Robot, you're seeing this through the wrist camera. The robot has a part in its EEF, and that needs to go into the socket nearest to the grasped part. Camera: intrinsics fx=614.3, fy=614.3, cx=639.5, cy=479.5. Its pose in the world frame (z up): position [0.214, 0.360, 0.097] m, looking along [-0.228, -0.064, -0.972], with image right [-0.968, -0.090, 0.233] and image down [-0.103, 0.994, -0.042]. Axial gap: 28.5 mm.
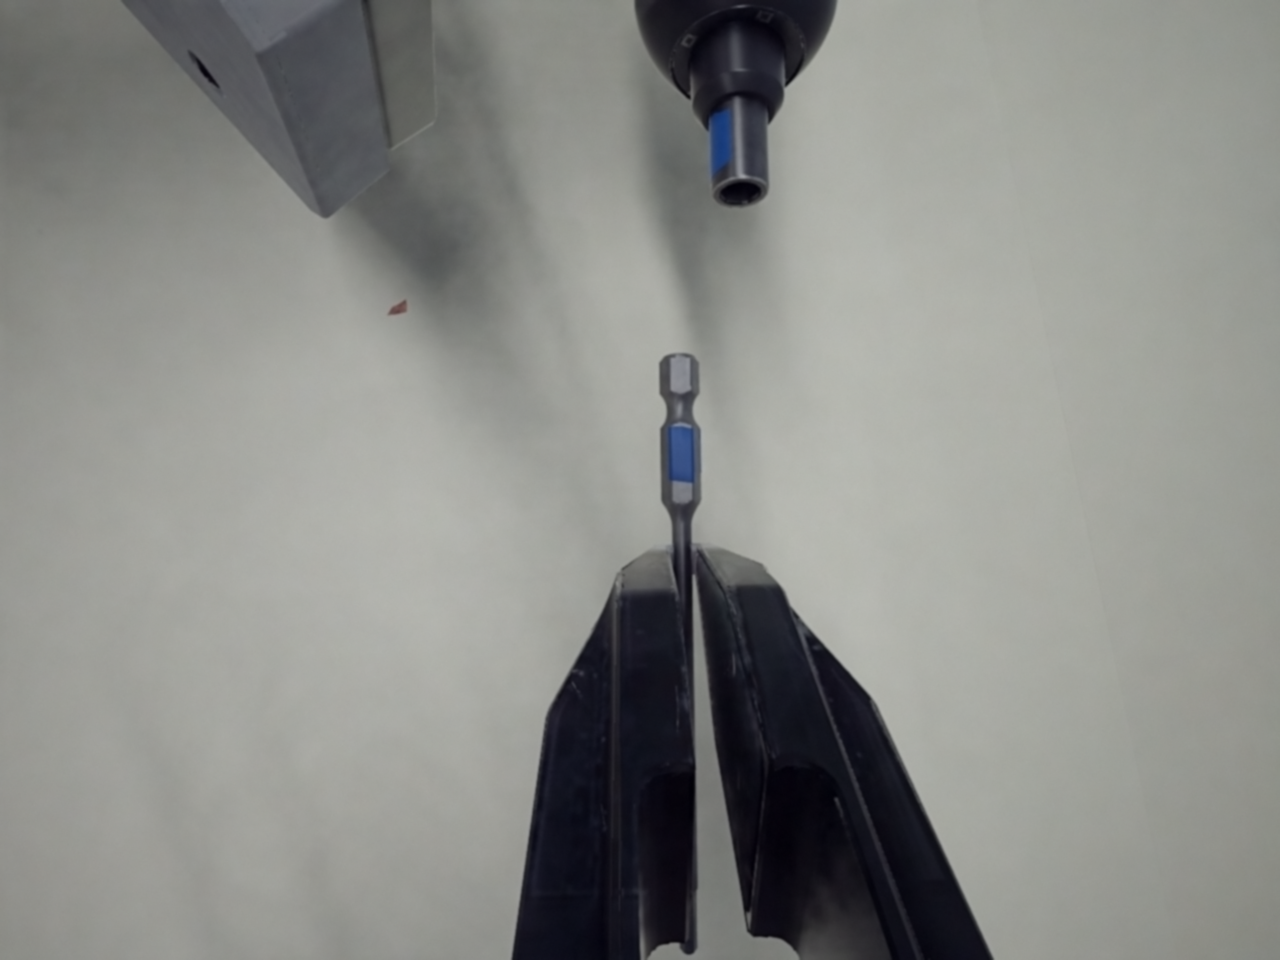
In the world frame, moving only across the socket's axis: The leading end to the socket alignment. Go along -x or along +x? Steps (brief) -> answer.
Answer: Move right ≈ 11.3 mm, along [-0.93, -0.10, 0.35]
Move to the far side ≈ -0.9 mm, along [-0.35, 0.01, -0.94]
x: 11.3 × -0.93 + -0.9 × -0.35 = -10.2 mm
Answer: -x

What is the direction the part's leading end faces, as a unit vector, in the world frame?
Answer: [0.10, -0.99, -0.02]

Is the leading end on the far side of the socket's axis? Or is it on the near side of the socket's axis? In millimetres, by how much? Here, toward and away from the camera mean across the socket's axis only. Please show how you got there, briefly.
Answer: Leading end at (678, 356), socket at (740, 193)
Gap along the axis ≈ 28.5 mm
Pushed straight in, it lands at (676, 201)
Its miss has a component of 2.7 px to the far side
Scale that way ≈ 3.01 px/mm
Offset = 2.7 / 3.01 = 0.9 mm
Answer: 0.9 mm to the far side

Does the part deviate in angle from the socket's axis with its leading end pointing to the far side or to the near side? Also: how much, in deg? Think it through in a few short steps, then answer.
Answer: If it were straight, the part would be seen about 74° from end-on
It's seen about 76° from end-on
Its tail end leans 76 - 74 = 2° to the far side, so its leading end points to the near side
Answer: 2° to the near side

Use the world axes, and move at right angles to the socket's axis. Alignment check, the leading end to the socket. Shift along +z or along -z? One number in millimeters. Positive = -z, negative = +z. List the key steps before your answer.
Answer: Move right ≈ 11.3 mm, along [-0.93, -0.10, 0.35]
Move to the far side ≈ -0.9 mm, along [-0.35, 0.01, -0.94]
z: 11.3 × 0.35 + -0.9 × -0.94 = 4.8 mm
Answer: -4.8

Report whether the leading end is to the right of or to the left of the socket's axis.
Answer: Left

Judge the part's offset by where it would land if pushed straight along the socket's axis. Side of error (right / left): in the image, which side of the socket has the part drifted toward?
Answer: Left

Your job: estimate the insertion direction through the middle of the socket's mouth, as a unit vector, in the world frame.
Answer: [0.09, -0.99, -0.04]

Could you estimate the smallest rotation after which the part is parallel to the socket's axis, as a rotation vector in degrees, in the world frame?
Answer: [2, 0, -1]

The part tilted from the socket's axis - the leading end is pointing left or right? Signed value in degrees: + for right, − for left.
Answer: 0
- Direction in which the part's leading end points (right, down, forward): [-0.01, -1.00, 0.06]
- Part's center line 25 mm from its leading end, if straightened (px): (681, 498)
